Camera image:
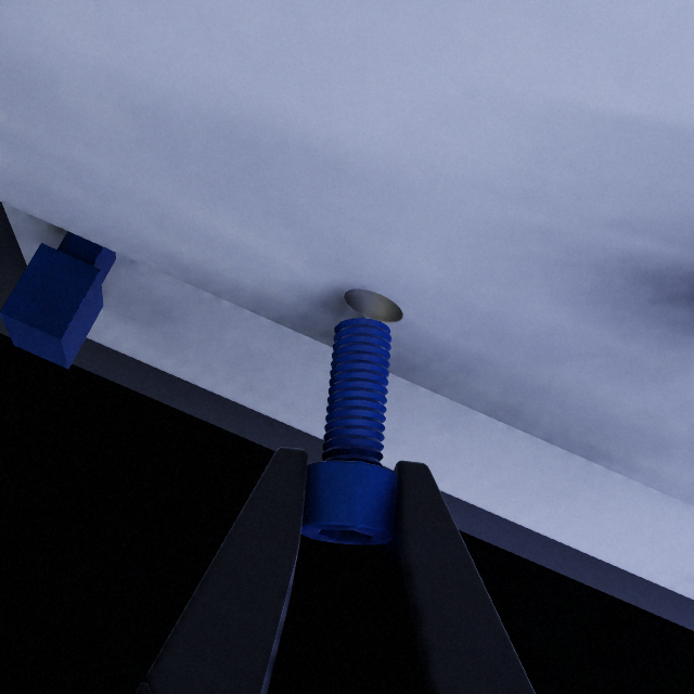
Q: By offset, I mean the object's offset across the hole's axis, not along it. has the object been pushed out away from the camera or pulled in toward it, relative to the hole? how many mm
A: pulled in toward the camera, 5 mm
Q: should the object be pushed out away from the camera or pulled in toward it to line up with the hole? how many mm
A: pushed out away from the camera, 5 mm
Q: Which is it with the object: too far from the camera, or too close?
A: Too close to the camera, 5 mm.
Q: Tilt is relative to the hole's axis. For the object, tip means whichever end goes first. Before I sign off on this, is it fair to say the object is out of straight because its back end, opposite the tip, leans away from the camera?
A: No
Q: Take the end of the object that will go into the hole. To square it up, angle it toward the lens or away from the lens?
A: Toward the lens
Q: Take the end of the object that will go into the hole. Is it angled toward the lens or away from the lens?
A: Away from the lens
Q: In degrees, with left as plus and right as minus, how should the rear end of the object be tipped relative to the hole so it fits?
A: +16°
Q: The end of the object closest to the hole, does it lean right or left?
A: It leans left.
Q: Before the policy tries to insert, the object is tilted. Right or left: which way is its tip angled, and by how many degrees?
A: Left, 16 degrees
